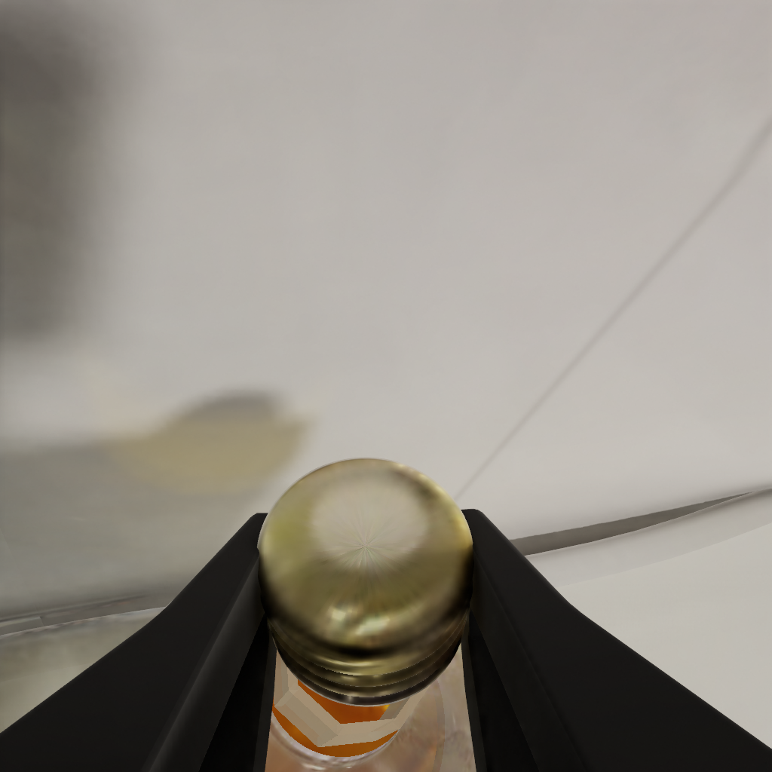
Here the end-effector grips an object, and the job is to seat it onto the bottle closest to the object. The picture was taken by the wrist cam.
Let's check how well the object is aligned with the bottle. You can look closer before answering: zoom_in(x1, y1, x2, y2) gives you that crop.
zoom_in(170, 360, 580, 770)
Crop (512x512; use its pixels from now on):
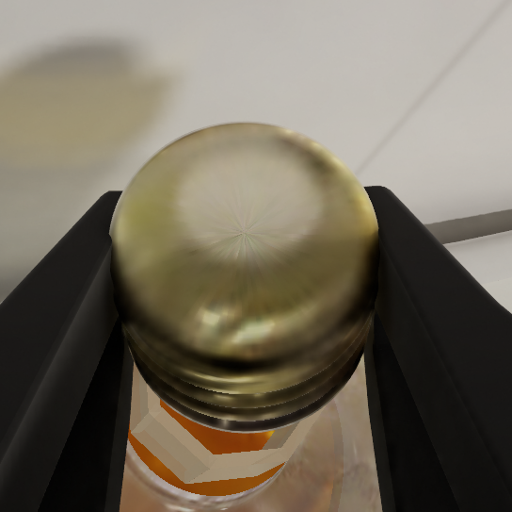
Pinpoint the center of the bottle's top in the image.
(239, 364)
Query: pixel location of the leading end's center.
(247, 303)
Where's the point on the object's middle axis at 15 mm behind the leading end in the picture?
(248, 250)
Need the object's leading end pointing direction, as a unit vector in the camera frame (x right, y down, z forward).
[-0.03, 0.59, 0.80]
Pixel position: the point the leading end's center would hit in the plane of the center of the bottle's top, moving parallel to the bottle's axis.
(238, 313)
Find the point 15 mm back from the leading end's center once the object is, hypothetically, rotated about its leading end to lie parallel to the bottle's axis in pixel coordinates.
(282, 264)
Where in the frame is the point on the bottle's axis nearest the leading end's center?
(248, 356)
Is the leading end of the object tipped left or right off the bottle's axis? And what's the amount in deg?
Right, 13 degrees
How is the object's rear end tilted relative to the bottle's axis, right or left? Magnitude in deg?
Left, 13 degrees
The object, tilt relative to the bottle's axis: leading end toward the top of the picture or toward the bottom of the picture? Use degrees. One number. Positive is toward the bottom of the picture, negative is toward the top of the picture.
5
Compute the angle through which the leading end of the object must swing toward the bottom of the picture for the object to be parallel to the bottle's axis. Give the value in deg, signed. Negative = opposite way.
-5
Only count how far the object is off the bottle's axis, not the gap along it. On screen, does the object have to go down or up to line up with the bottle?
Down
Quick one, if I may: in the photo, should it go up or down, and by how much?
Down, 5.9 mm
